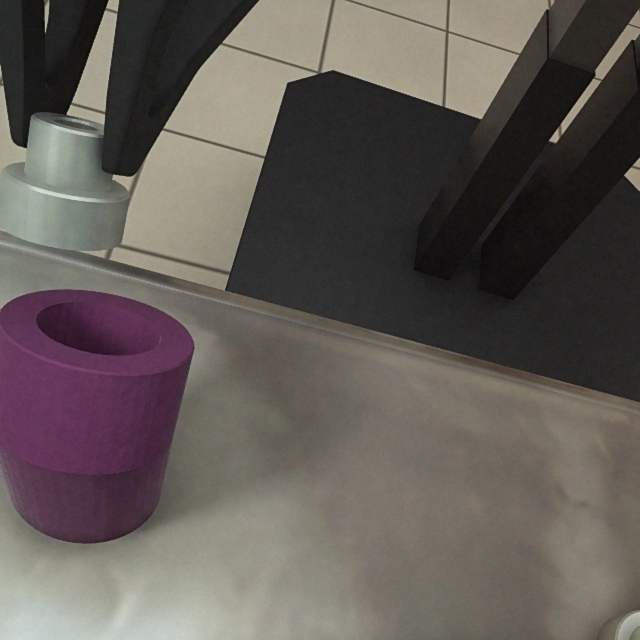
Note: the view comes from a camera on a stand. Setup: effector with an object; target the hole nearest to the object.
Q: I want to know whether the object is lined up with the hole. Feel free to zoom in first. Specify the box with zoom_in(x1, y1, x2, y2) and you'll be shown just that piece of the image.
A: zoom_in(0, 60, 370, 430)
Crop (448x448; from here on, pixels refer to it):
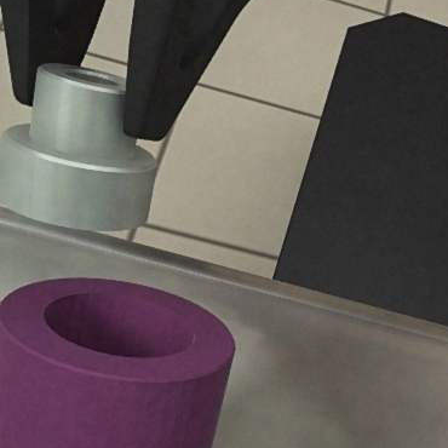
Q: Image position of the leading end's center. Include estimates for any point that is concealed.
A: [73, 204]
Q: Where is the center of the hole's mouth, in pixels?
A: [121, 323]
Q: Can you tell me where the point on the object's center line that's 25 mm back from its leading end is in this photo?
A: [92, 82]
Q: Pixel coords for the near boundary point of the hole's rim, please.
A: [118, 356]
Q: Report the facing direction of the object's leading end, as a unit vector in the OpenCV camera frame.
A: [-0.26, 0.90, 0.34]
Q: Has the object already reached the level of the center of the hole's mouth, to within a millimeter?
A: No
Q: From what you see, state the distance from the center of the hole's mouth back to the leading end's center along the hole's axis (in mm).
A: 24.8 mm
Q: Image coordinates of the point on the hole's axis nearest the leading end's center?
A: [142, 216]
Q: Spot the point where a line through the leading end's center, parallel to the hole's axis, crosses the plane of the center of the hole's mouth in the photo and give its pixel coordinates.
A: [56, 314]
